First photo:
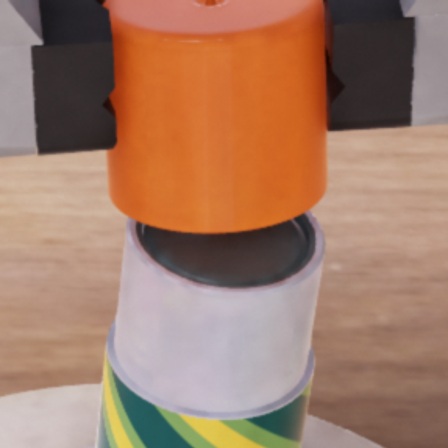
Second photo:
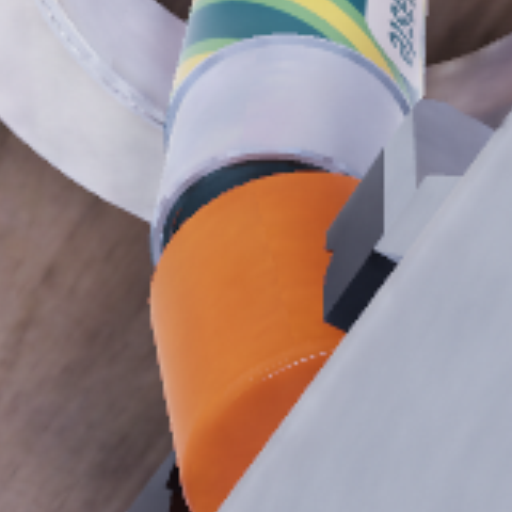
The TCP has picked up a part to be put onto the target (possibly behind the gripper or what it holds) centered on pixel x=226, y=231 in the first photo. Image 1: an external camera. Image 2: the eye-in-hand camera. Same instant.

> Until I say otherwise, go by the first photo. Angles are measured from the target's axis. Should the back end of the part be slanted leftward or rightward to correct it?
It should be slanted rightward.

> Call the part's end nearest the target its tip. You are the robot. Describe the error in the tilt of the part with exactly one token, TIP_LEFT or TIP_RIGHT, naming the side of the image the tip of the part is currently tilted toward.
TIP_RIGHT

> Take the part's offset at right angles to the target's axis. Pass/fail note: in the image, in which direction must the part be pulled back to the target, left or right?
Right

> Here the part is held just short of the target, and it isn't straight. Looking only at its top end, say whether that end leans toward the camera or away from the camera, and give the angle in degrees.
Away from the camera, 11°

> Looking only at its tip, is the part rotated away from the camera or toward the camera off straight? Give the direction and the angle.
Toward the camera, 11°

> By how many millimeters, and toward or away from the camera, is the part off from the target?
1 mm away from the camera.

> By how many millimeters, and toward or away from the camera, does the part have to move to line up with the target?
1 mm toward the camera.

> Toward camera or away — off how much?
1 mm away from the camera.
